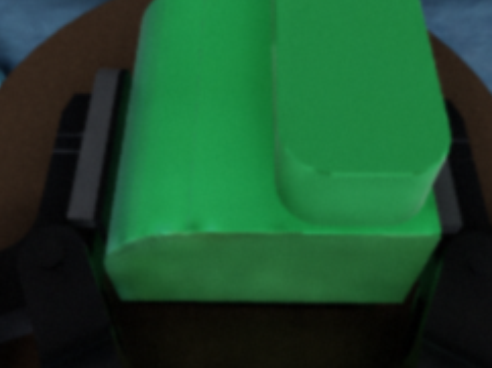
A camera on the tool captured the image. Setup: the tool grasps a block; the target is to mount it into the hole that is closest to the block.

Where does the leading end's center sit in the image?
(260, 173)

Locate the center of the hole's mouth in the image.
(238, 177)

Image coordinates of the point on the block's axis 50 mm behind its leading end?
(262, 48)

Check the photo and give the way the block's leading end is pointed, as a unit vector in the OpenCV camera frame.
[0.02, 0.65, 0.76]

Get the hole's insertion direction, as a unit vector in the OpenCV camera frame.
[0.02, 0.64, 0.77]

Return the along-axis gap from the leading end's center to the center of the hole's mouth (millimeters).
2.1 mm

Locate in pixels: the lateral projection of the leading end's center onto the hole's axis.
(238, 173)

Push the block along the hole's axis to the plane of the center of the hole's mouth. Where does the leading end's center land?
(260, 177)

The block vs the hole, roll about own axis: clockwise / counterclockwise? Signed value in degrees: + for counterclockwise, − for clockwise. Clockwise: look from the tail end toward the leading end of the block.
+1

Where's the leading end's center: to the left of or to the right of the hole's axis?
right

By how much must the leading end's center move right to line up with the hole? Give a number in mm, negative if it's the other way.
-5.4
